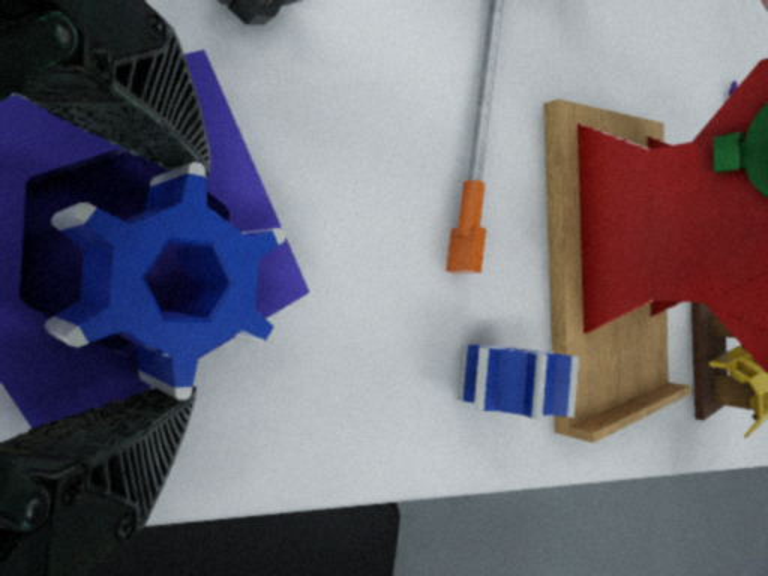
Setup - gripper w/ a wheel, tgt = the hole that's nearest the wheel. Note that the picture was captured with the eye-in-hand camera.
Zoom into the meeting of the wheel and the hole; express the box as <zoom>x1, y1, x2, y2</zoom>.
<zoom>0, 30, 460, 490</zoom>
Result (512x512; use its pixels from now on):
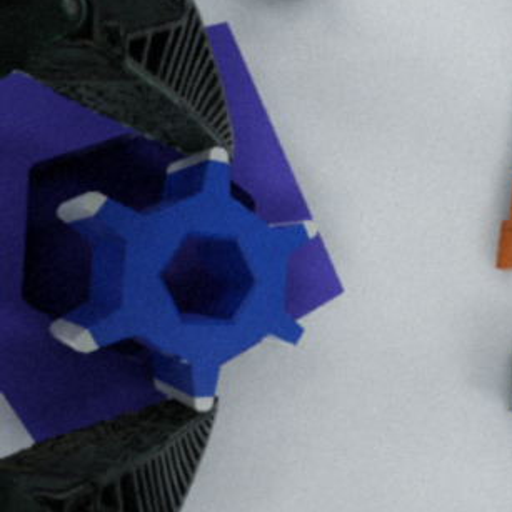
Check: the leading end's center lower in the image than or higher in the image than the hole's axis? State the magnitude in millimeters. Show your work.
Leading end at (169, 276), hole at (151, 244)
Gap along the axis ≈ 2.3 mm
Pushed straight in, it lands at (166, 276)
Its miss has a component of 32.1 px toward the bottom of the picture
Scale that way ≈ 3.15 px/mm
Offset = 32.1 / 3.15 = 10.2 mm
Final answer: 10.2 mm lower
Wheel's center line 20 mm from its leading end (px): (190, 277)
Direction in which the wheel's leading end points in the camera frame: [-0.65, -0.03, 0.76]
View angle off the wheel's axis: 17°
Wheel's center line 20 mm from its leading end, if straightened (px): (188, 277)
